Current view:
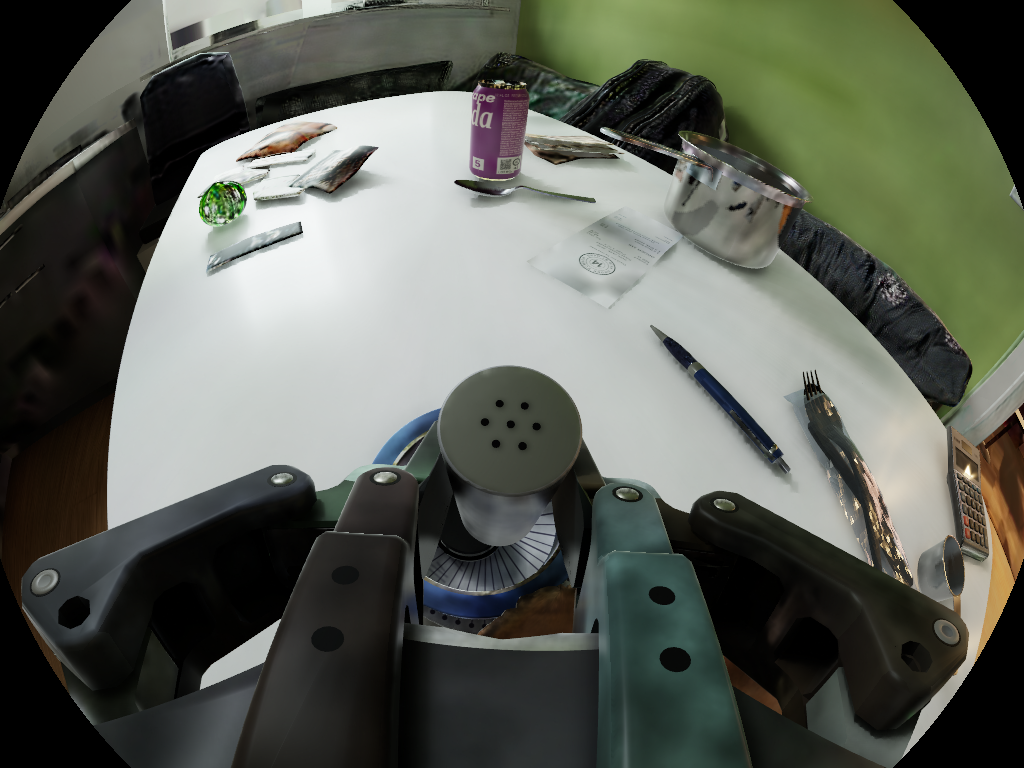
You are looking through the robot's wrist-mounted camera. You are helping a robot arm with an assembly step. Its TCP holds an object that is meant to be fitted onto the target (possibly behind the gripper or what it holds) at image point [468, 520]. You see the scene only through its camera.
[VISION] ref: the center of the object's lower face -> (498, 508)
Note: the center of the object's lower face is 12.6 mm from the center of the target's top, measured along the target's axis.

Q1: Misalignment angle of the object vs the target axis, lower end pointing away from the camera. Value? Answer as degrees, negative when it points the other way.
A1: +4.9

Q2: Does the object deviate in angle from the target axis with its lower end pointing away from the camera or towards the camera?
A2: Away

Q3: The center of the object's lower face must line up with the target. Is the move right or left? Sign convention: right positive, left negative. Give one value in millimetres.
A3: -12.1

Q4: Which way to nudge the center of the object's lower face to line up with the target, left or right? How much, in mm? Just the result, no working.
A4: Left, 12.1 mm

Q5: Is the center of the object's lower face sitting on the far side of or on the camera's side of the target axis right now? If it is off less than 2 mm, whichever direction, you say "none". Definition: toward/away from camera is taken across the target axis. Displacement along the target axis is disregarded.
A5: Far side

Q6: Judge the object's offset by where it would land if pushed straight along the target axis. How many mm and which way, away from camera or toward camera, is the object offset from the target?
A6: 2.7 mm away from the camera.

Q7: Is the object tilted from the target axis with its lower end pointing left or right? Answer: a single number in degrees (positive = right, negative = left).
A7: +1.2

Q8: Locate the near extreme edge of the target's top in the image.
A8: (466, 554)

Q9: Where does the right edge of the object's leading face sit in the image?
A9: (537, 510)

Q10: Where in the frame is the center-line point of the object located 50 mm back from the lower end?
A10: (504, 468)

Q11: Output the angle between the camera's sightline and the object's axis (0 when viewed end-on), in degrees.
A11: 13.2°

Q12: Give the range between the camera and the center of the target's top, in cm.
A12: 16.5 cm

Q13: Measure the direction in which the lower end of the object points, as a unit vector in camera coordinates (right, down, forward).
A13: [-0.07, 0.53, 0.84]

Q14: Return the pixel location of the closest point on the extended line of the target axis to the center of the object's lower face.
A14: (468, 512)

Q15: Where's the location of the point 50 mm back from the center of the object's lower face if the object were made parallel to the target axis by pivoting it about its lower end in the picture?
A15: (508, 454)

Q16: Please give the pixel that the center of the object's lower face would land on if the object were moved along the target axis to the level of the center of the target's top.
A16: (497, 517)
